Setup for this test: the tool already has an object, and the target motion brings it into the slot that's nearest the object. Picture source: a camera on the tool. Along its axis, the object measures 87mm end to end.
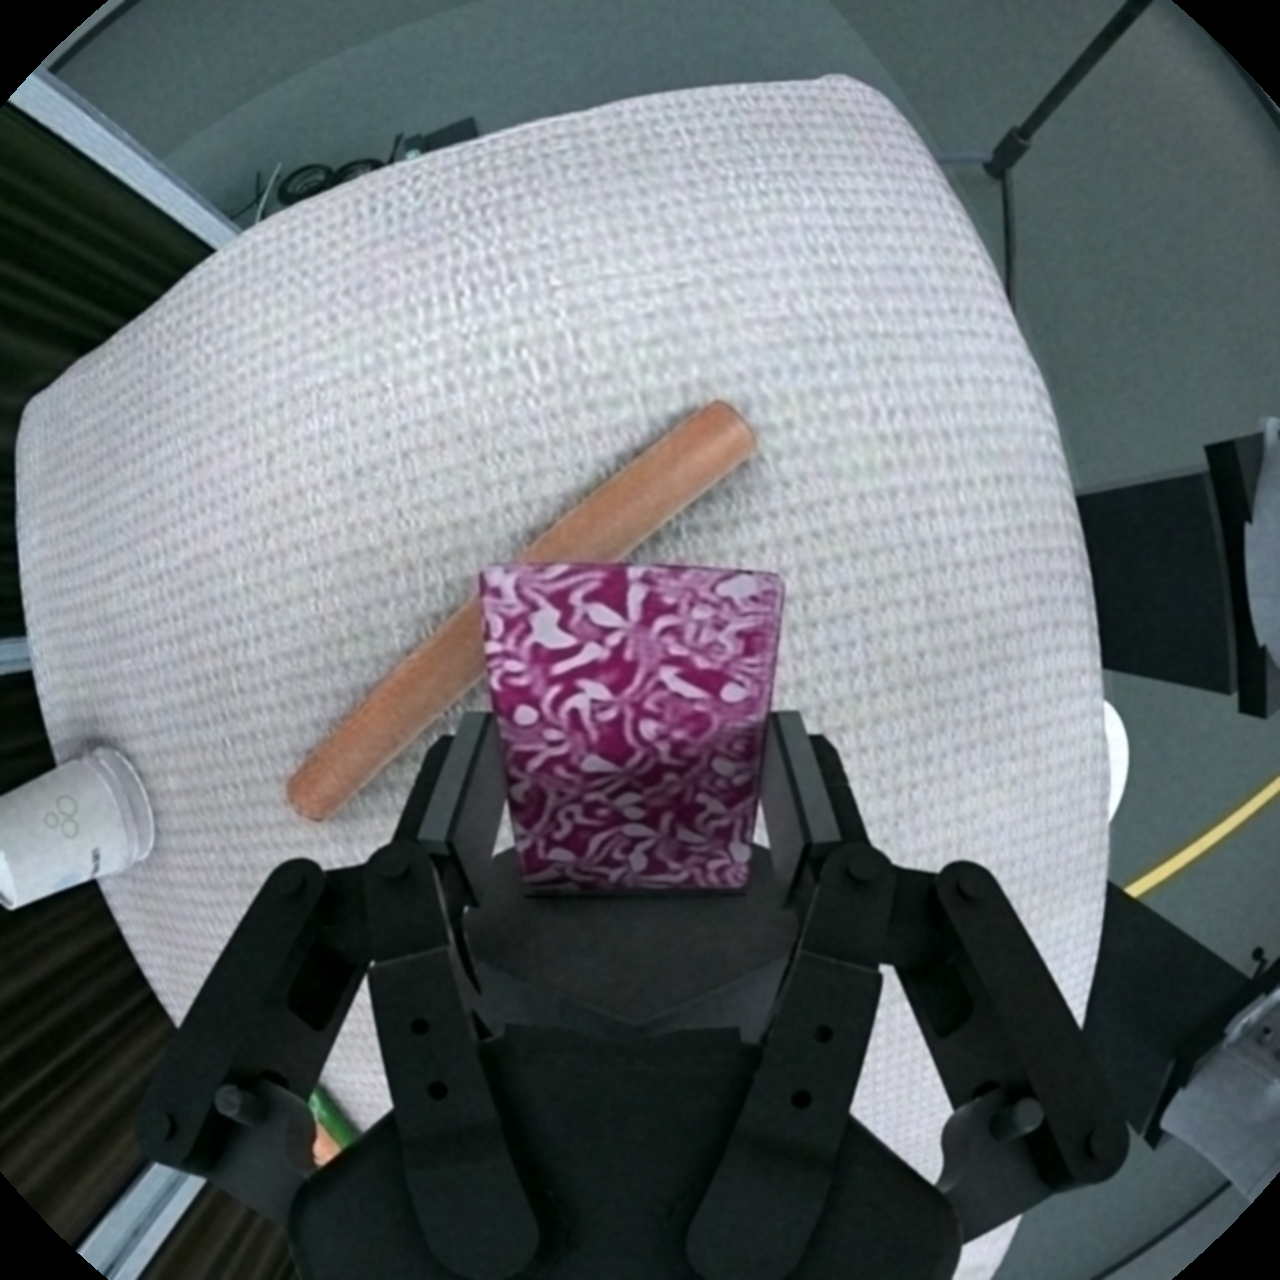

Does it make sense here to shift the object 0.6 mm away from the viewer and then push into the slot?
Not yet. Tilt the object's back end 18.0° away from the viewer, pivoting on its leading end. Then make that move, and slide it straight in.
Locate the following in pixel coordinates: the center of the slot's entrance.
(635, 896)
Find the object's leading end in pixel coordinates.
(636, 891)
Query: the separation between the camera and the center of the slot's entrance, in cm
15.6 cm
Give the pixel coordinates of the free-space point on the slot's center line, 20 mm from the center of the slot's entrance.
(634, 829)
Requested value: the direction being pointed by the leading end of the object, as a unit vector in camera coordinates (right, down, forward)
[0.02, 0.92, 0.39]
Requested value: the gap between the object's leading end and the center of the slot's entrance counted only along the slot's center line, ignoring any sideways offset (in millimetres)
2.0 mm
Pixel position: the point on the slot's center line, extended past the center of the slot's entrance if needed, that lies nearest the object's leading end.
(635, 890)
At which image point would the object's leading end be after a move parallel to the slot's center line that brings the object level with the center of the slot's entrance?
(636, 897)
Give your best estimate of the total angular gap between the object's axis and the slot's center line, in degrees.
18.0°
